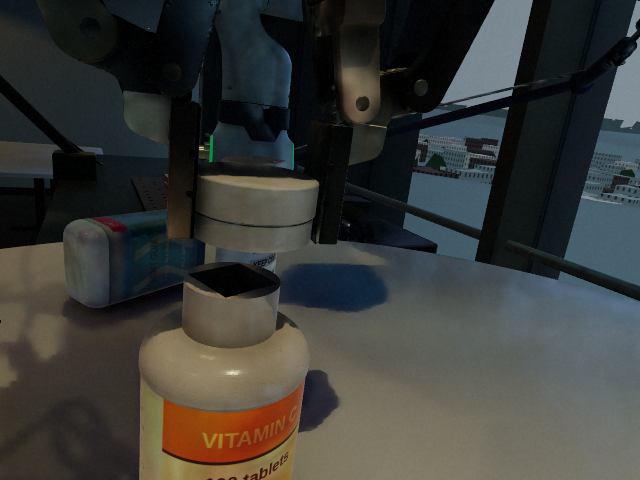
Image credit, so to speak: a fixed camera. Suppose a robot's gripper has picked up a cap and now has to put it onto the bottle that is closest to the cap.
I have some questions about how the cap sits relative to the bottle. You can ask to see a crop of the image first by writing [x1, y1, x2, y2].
[110, 100, 350, 340]
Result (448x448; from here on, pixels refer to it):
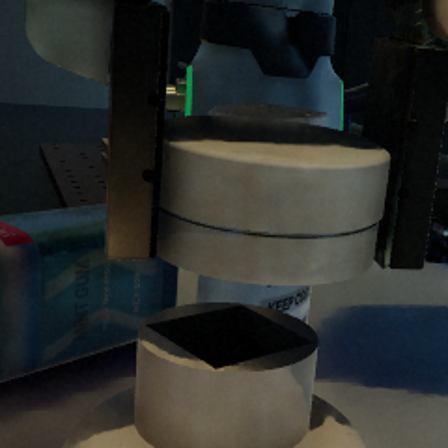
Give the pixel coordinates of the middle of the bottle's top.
(230, 333)
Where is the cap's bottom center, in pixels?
(263, 246)
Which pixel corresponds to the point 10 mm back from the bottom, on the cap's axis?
(268, 189)
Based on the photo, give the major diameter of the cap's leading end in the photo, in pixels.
225
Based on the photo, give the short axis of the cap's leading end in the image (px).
68
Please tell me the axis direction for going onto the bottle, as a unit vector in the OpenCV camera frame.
[-0.13, 0.95, 0.29]
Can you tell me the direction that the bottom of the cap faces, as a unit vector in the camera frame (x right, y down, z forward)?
[-0.13, 0.94, 0.30]
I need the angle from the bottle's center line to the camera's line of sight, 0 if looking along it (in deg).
67
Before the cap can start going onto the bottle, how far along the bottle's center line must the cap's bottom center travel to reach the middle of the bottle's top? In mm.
16.2 mm
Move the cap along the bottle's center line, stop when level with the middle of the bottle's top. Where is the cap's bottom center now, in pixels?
(256, 333)
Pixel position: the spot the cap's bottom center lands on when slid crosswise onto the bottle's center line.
(236, 245)
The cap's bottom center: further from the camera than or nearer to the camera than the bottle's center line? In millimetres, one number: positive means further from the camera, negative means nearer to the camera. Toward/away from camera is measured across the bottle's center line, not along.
1.0
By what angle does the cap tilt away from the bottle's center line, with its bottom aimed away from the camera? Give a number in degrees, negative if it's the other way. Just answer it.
1
